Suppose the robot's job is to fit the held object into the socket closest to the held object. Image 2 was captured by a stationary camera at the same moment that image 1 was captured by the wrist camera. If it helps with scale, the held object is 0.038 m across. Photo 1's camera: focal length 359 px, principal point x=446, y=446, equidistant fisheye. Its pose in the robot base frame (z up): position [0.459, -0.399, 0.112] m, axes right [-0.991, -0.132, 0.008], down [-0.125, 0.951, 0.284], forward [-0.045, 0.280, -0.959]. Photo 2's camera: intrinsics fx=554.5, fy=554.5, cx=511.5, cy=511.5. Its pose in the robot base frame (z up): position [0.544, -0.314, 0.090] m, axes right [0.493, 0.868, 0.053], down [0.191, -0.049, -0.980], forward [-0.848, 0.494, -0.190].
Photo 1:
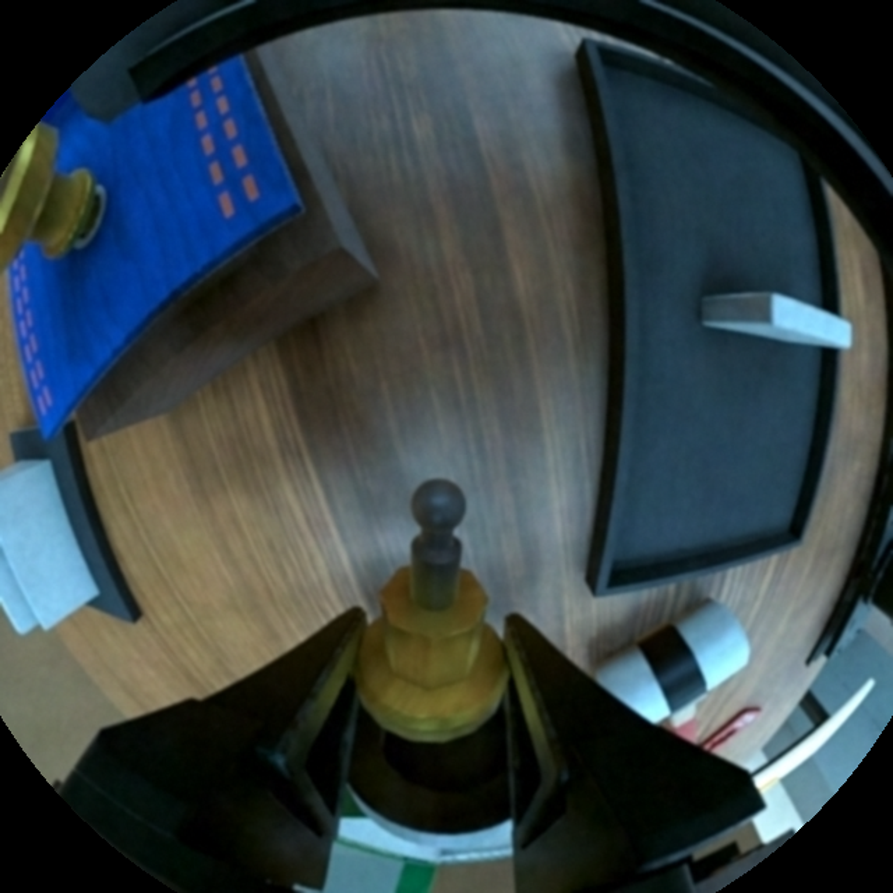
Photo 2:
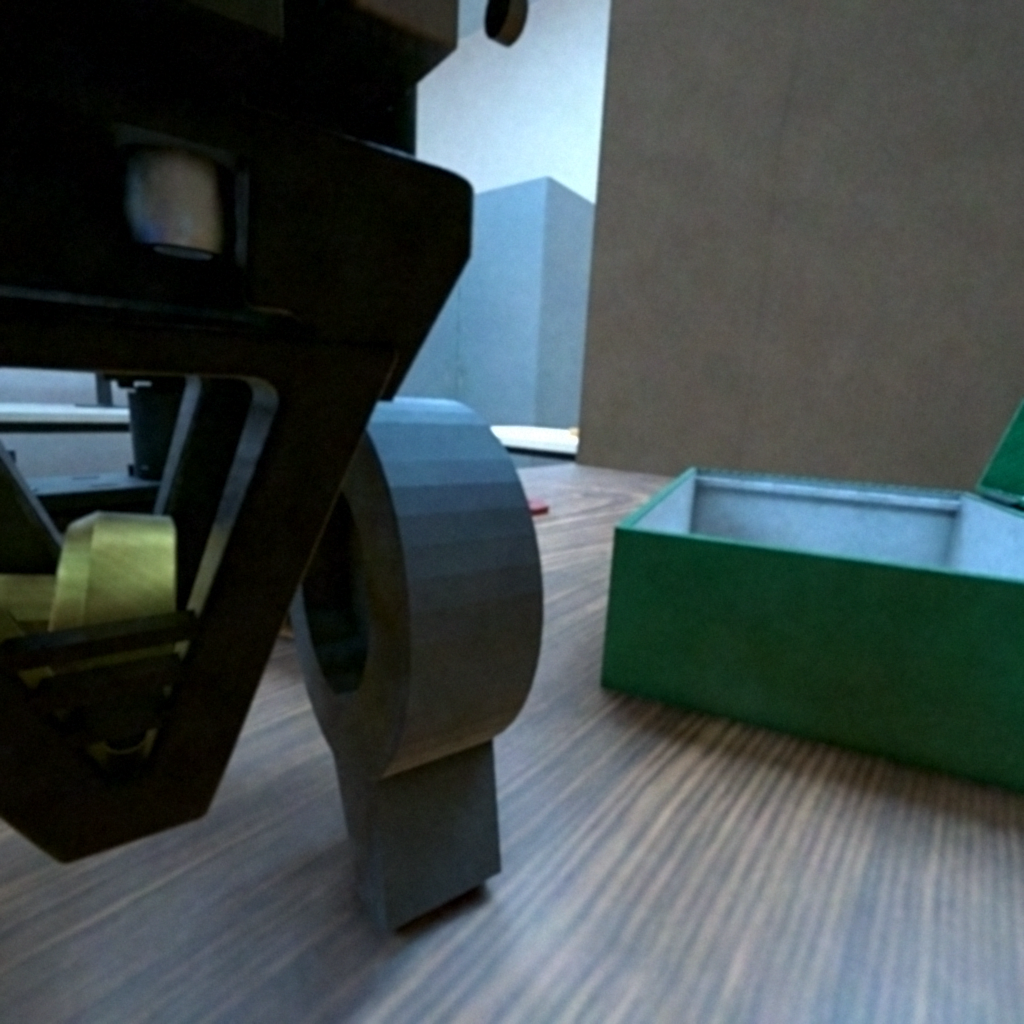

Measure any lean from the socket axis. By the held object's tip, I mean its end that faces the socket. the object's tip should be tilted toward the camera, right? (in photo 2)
yes
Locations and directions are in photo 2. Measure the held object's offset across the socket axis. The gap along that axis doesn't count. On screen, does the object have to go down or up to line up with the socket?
Up
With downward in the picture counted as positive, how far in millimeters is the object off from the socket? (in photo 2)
+6 mm
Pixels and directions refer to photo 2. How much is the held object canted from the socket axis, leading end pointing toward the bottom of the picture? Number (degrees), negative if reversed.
8
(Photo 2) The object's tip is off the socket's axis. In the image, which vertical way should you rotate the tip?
Up
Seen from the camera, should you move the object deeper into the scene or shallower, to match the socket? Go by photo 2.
Deeper
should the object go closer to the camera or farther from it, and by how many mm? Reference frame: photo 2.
farther from the camera, 4 mm
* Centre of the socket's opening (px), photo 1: x=448, y=734
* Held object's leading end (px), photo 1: x=430, y=676
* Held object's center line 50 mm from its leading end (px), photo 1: x=437, y=532
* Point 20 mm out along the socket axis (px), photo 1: x=451, y=701
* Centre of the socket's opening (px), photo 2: x=328, y=584
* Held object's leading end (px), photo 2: x=159, y=647
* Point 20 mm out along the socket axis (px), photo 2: x=204, y=602
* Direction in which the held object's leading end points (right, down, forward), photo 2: [0.81, 0.08, 0.58]
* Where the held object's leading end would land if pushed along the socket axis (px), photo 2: x=338, y=616
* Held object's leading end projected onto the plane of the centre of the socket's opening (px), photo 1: x=429, y=723
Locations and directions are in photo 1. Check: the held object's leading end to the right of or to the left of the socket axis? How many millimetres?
Left, 6 mm
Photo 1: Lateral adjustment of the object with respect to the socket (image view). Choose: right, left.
Right
